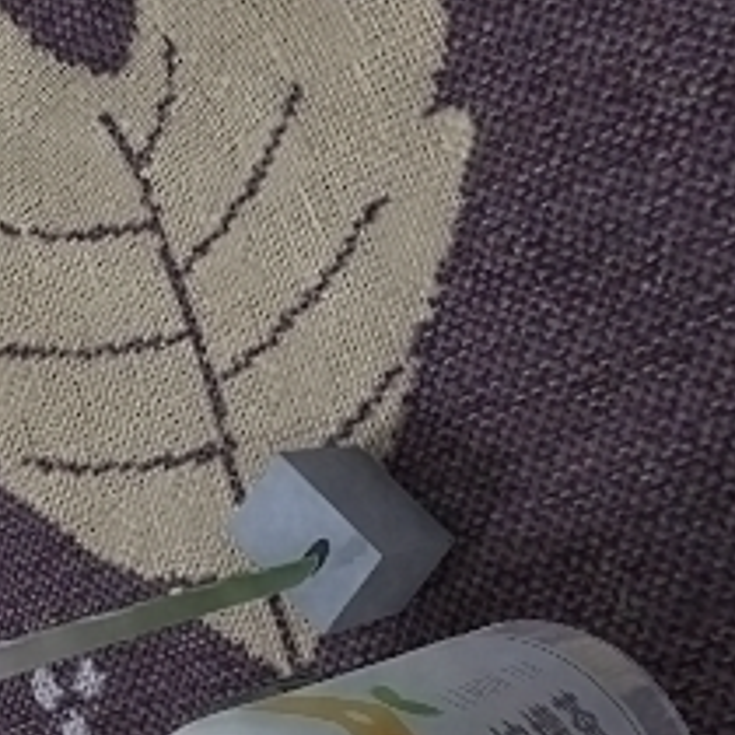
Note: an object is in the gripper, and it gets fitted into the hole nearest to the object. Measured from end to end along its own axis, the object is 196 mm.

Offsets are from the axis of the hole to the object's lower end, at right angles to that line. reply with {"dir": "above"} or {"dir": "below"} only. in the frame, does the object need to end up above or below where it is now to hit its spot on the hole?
{"dir": "above"}

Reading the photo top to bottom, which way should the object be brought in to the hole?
Toward the top

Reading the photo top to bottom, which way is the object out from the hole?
Toward the bottom

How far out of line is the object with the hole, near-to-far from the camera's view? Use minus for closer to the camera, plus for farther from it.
-3 mm

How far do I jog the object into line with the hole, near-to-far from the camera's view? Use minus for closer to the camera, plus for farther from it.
+3 mm

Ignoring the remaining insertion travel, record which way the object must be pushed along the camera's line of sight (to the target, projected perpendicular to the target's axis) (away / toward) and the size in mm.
Away, 3 mm

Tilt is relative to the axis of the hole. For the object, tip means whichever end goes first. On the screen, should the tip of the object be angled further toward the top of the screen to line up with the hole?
No

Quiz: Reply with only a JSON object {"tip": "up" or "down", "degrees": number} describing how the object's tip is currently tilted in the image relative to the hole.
{"tip": "up", "degrees": 2}
